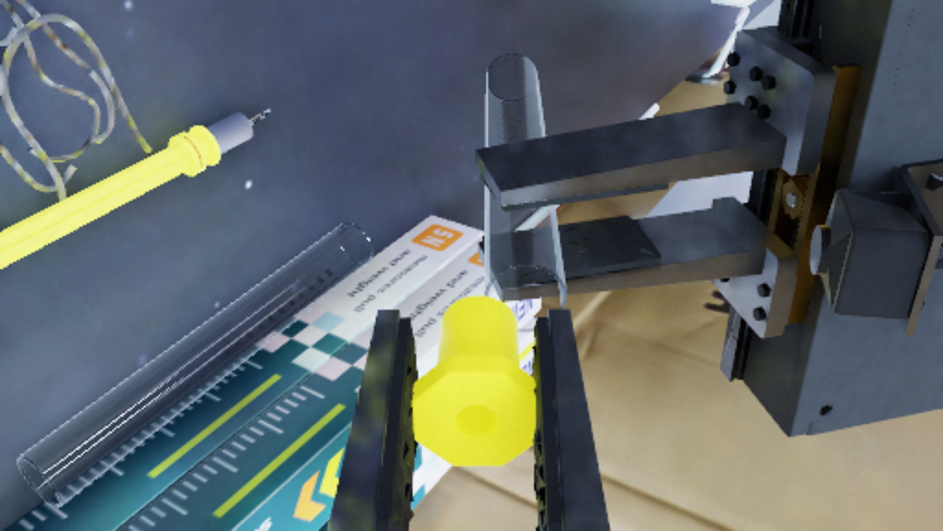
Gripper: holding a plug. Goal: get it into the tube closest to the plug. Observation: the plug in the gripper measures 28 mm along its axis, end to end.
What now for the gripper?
Move the plug 10.2 mm to the right and 5.2 mm further from the camera. Then push it straight in.

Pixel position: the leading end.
(479, 325)

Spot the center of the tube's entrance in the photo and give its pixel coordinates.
(525, 299)

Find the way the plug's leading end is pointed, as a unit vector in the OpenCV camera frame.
[0.02, -0.55, 0.83]

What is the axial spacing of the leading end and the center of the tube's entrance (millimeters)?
16.7 mm

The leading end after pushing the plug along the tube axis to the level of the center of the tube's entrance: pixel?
(480, 281)

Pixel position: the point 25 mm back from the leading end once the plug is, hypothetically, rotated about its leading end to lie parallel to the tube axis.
(477, 406)

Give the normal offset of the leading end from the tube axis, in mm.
11.4 mm
